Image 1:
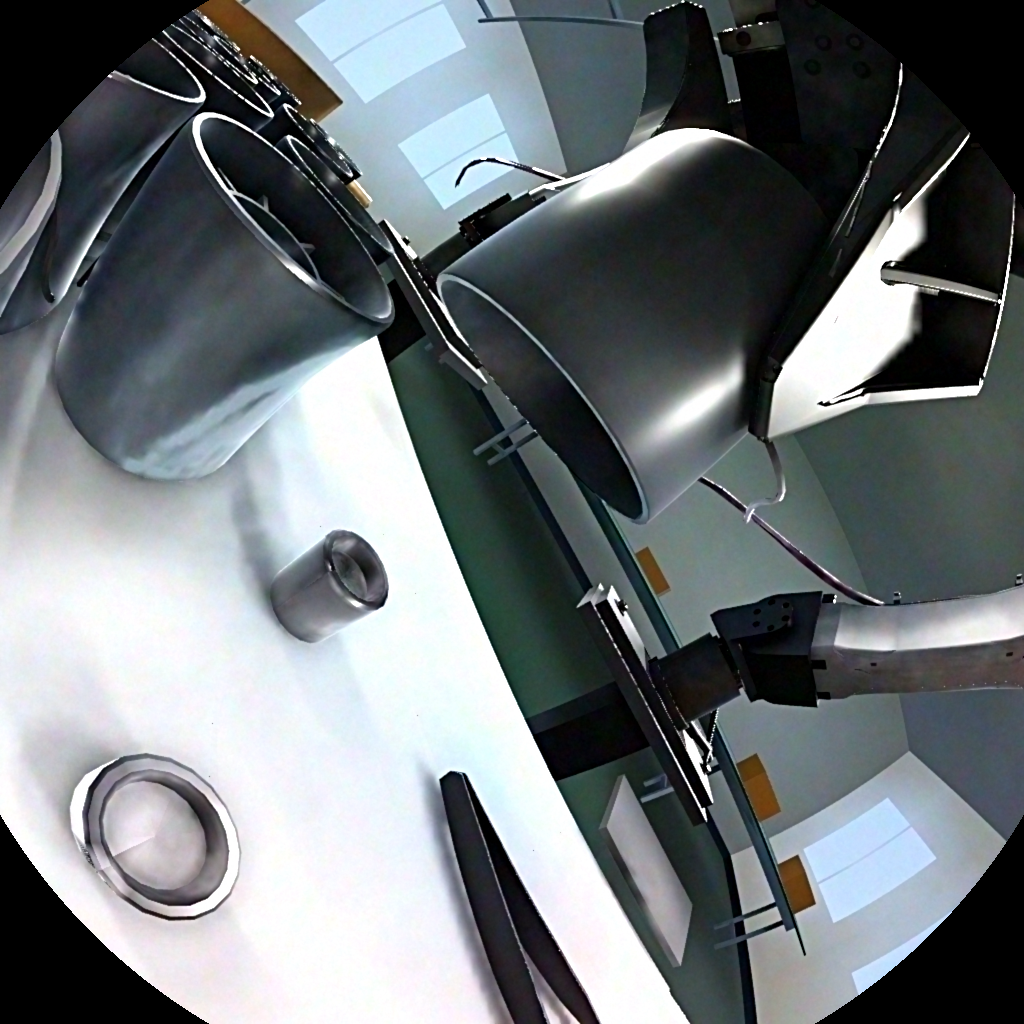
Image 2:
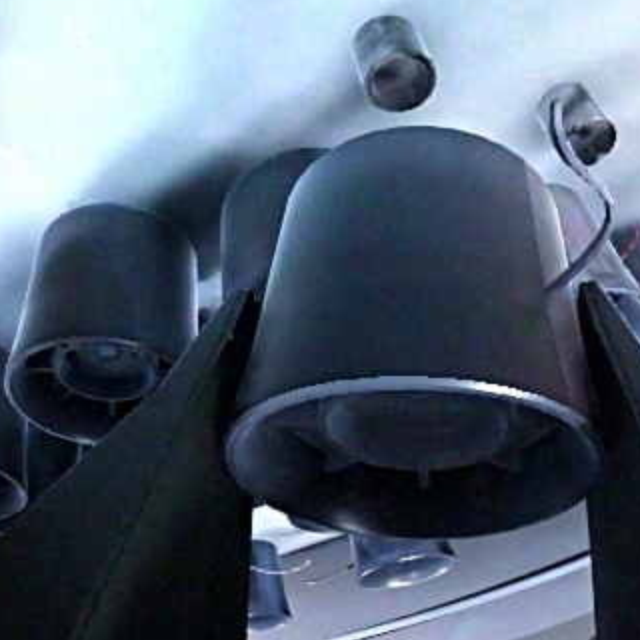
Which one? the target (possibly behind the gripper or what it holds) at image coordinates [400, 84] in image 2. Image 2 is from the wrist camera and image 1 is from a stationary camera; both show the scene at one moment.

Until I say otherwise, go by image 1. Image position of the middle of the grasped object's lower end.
(537, 403)
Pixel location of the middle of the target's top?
(359, 567)
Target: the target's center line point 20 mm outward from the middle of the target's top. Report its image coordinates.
(438, 516)
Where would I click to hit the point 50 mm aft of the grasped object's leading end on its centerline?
(724, 261)
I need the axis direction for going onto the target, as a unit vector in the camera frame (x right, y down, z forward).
[-0.84, 0.50, 0.23]
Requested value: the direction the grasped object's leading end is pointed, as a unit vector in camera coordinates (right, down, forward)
[-0.76, 0.64, 0.05]
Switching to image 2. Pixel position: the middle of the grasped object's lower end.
(421, 235)
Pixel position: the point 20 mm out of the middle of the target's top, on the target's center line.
(419, 133)
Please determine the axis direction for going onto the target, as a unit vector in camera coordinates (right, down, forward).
[-0.23, -0.72, 0.65]
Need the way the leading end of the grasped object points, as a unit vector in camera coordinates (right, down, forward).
[0.01, -0.74, 0.67]
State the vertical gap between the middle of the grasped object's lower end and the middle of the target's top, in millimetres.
44.6 mm
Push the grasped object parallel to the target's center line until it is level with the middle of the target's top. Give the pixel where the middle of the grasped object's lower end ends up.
(380, 104)
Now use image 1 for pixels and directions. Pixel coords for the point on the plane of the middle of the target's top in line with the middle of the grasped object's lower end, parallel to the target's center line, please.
(342, 535)
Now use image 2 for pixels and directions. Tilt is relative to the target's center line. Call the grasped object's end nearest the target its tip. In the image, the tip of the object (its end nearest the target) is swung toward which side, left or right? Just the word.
right
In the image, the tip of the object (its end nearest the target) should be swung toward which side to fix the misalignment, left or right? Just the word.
left
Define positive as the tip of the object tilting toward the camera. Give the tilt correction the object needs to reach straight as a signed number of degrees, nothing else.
4
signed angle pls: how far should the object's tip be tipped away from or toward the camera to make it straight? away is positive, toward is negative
-4°
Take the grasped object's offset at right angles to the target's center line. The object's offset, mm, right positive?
-6.2 mm
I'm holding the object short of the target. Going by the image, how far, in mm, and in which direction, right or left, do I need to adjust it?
6.2 mm, right
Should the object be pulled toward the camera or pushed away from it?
pulled
